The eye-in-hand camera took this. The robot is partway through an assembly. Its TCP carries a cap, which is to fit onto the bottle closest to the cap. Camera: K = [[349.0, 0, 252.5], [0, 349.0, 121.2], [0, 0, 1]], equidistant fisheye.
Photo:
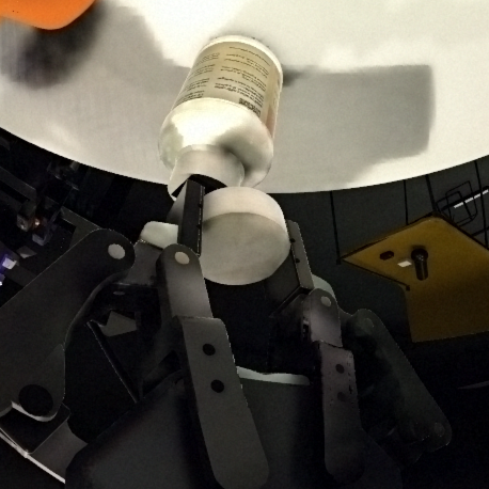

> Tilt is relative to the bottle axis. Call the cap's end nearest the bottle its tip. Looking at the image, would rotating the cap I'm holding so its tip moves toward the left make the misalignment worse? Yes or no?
Yes
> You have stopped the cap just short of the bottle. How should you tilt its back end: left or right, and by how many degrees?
Left, 8°
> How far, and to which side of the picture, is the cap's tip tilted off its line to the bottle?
8° to the left
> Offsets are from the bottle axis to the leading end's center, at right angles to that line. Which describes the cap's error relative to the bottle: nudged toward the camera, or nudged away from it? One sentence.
It's nudged toward the camera.
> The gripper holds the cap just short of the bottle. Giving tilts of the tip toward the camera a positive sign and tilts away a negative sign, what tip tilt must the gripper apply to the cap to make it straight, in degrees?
+21°
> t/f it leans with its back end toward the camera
true
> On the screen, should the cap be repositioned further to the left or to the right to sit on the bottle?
It should be repositioned further to the left.
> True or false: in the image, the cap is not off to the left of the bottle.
True
